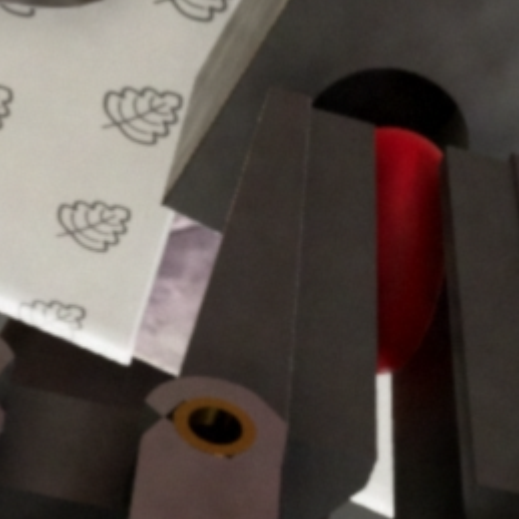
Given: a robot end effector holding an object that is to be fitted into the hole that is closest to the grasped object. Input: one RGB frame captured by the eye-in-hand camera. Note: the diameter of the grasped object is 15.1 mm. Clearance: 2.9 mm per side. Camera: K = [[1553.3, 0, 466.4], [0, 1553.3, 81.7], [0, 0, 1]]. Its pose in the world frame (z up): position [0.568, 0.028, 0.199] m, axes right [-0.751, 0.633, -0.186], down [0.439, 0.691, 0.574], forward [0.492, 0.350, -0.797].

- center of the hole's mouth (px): (384, 145)
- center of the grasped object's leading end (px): (387, 180)
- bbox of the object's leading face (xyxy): [322, 126, 451, 231]
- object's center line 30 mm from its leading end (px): (380, 351)
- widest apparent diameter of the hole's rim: 171 px
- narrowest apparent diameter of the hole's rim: 151 px
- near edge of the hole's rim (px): (384, 67)
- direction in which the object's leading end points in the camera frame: [-0.02, -0.52, 0.85]
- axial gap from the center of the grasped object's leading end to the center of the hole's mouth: 10.0 mm
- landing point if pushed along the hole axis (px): (387, 141)
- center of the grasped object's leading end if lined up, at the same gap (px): (384, 184)
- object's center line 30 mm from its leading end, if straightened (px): (386, 323)
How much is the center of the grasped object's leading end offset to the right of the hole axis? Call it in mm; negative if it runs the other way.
0.4
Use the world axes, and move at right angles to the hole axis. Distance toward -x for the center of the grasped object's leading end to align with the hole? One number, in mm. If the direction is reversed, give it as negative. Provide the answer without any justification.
-0.6
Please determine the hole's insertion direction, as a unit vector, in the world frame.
[0.30, 0.00, -0.96]
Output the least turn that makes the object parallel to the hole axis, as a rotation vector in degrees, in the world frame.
[4, -5, 1]
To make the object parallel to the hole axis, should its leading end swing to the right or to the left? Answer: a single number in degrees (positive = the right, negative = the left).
-1
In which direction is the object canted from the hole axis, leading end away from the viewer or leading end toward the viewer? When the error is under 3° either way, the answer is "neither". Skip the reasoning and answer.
toward
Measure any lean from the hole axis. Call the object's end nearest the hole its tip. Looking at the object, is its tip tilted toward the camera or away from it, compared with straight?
toward
